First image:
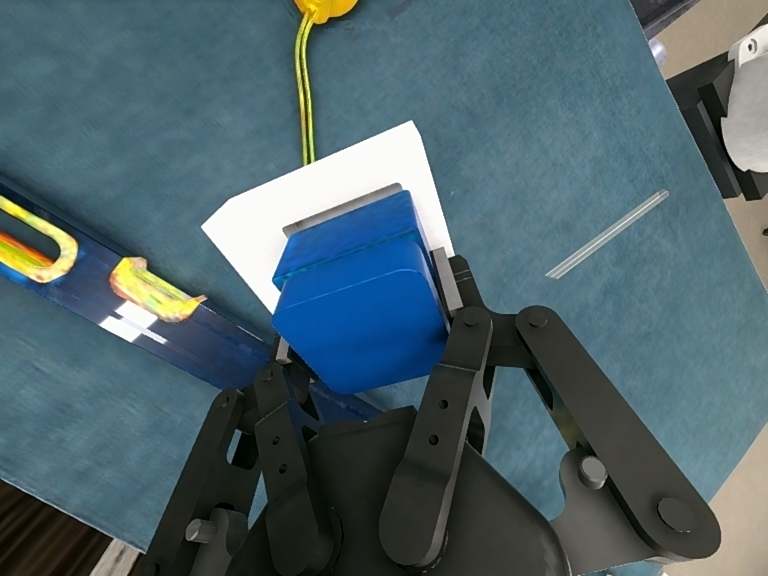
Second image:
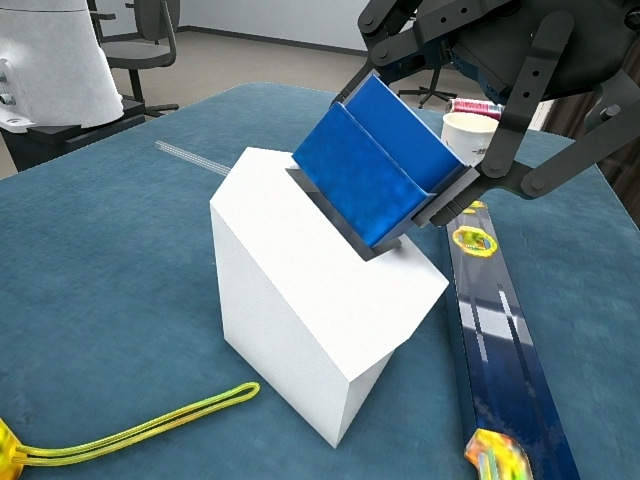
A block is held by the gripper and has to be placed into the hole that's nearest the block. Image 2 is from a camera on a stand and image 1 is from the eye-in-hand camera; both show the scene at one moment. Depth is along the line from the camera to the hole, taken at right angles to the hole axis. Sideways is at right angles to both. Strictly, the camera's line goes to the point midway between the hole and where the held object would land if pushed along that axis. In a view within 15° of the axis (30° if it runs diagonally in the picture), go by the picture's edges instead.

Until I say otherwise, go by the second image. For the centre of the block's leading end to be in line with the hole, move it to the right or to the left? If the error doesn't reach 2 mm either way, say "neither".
Right
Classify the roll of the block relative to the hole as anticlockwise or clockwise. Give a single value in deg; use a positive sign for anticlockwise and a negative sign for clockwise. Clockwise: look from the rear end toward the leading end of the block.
1
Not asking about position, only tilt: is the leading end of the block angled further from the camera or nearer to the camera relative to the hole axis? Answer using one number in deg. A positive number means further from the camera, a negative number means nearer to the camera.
-2
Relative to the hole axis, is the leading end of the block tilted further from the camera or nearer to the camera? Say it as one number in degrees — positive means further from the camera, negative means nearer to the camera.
-2
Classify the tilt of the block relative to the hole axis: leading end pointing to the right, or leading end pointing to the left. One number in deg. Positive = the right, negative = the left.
-1
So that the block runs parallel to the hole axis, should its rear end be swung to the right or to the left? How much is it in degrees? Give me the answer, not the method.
Left, 1°
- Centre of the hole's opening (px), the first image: [363, 258]
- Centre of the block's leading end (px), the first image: [371, 263]
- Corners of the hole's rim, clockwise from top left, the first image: [280, 228], [399, 180], [436, 284], [337, 315]
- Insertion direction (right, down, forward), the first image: [-0.02, -0.60, 0.80]
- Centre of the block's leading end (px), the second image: [351, 199]
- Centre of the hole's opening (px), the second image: [349, 209]
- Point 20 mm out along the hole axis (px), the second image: [373, 183]
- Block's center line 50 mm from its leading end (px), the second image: [418, 131]
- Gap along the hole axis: 4.3 mm
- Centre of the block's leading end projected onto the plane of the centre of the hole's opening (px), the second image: [346, 204]
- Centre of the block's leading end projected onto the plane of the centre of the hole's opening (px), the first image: [371, 259]
